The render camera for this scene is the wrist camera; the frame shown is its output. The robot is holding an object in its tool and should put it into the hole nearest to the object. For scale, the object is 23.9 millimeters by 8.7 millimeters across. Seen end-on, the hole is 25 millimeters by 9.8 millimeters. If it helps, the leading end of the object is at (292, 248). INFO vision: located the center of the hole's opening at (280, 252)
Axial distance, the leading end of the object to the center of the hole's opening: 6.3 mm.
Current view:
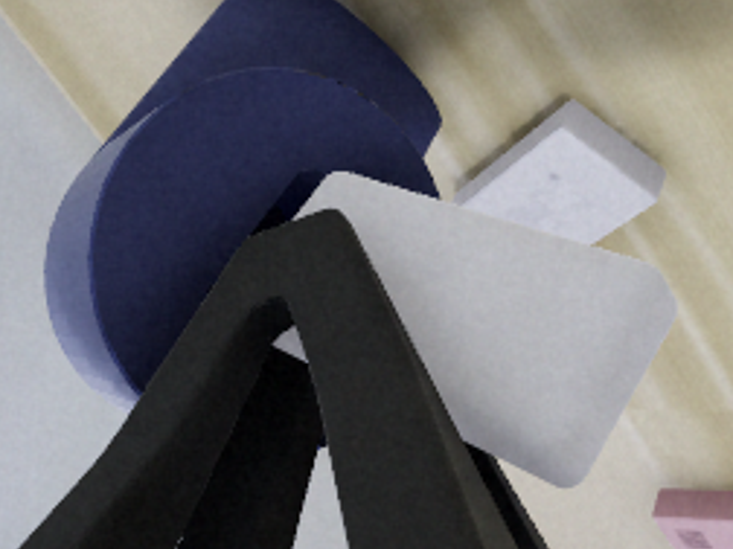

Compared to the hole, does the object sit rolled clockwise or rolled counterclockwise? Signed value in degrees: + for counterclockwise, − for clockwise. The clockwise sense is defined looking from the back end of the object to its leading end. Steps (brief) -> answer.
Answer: Across its leading end, its midline runs from (237, 320) to (343, 181)
Matched to the hole, that would run from (238, 321) to (342, 180)
So it's rolled about 1° clockwise
Answer: -1
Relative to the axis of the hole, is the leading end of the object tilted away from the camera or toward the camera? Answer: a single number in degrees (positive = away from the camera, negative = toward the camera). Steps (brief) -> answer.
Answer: Leading end at (292, 248)
50 mm back along its center line: (603, 370)
If it were straight, that would be at (457, 221)
The difference has a component of 144.2 px away from the camera
At about 8.98 px/mm, that's 144.2 / 8.98 = 16.1 mm
Its back end leans asin(16.1 / 50) = 19° that way, so its leading end points toward the camera
Answer: -19
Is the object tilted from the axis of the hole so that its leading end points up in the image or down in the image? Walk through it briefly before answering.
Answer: Leading end at (292, 248)
50 mm back along its center line: (603, 370)
If it were straight, that would be at (457, 221)
The difference has a component of 178.7 px down in the image
At about 10.65 px/mm, that's 178.7 / 10.65 = 16.8 mm
Its back end leans asin(16.8 / 50) = 20° that way, so its leading end points up in the image
Answer: up
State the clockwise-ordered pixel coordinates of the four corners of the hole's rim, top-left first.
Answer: (308, 159), (359, 205), (251, 351), (196, 304)
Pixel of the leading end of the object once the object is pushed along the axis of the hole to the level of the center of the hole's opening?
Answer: (278, 251)
